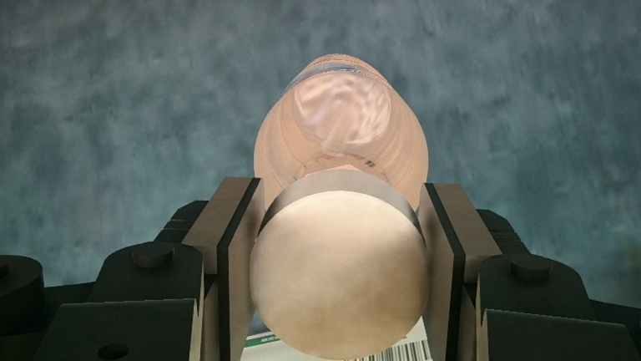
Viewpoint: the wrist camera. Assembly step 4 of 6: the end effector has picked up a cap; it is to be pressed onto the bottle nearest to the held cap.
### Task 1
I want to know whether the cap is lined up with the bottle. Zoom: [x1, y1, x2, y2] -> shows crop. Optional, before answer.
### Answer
[220, 110, 470, 360]
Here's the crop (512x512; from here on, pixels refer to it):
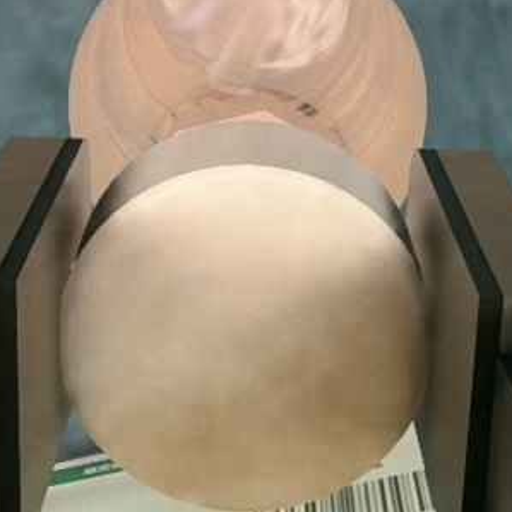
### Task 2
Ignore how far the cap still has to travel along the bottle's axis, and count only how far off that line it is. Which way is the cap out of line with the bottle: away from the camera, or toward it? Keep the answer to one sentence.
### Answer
It is out of line toward the camera.
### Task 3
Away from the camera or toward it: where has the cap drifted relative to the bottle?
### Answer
Toward it
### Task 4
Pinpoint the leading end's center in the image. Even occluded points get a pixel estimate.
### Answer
(245, 284)
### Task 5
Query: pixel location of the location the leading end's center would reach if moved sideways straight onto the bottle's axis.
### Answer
(246, 301)
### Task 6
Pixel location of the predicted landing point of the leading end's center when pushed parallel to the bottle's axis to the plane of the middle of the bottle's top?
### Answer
(246, 209)
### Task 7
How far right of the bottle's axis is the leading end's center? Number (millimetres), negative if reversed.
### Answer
0
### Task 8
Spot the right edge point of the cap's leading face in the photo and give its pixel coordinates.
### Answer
(416, 285)
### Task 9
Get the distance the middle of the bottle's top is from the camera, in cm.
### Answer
14.8 cm
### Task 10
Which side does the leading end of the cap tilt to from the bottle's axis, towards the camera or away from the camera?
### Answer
towards
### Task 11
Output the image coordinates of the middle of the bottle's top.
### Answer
(246, 223)
